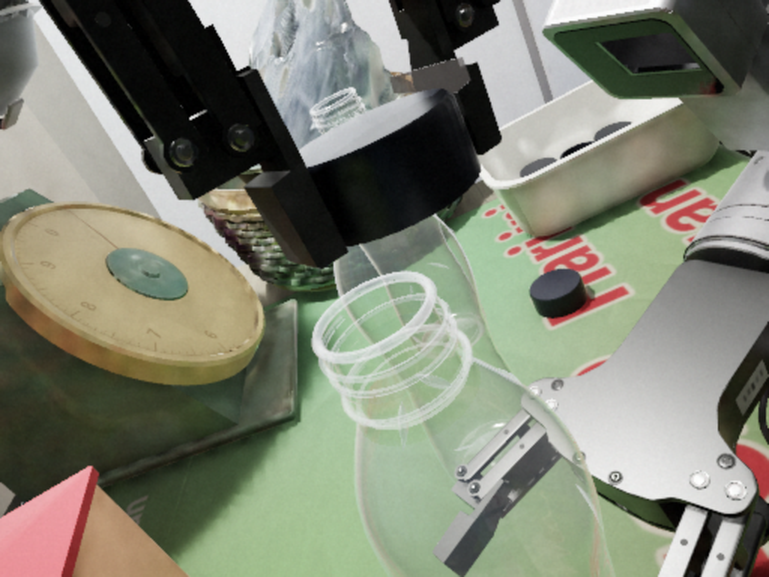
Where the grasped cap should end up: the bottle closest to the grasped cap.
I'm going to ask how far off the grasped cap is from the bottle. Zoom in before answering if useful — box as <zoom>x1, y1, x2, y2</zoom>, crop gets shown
<zoom>150, 30, 570, 450</zoom>
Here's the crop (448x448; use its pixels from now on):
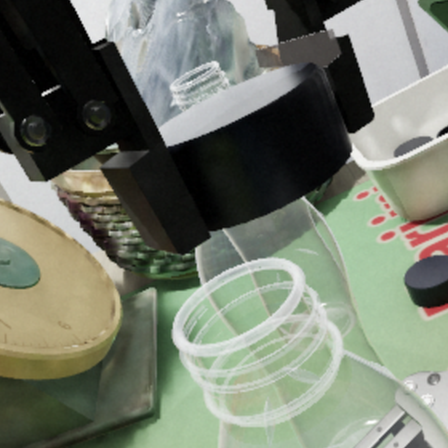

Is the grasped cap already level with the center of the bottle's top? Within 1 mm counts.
No
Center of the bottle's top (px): [234, 300]
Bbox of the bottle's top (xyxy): [170, 255, 300, 351]
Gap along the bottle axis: 22.2 mm
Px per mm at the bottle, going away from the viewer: 2.1
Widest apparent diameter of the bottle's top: 146 px
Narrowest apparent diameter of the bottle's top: 70 px
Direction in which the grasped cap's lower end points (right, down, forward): [0.40, 0.83, 0.39]
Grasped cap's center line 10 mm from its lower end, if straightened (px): [242, 141]

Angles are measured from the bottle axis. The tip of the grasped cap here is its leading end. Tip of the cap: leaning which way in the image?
Left

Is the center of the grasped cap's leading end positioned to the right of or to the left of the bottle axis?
Right

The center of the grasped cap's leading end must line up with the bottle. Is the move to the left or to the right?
Left
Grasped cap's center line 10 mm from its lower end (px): [243, 139]
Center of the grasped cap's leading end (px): [262, 182]

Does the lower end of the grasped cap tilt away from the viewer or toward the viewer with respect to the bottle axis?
Toward

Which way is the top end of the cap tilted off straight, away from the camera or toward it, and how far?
Away from the camera, 4 degrees
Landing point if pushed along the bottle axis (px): [303, 265]
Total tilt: 5 degrees
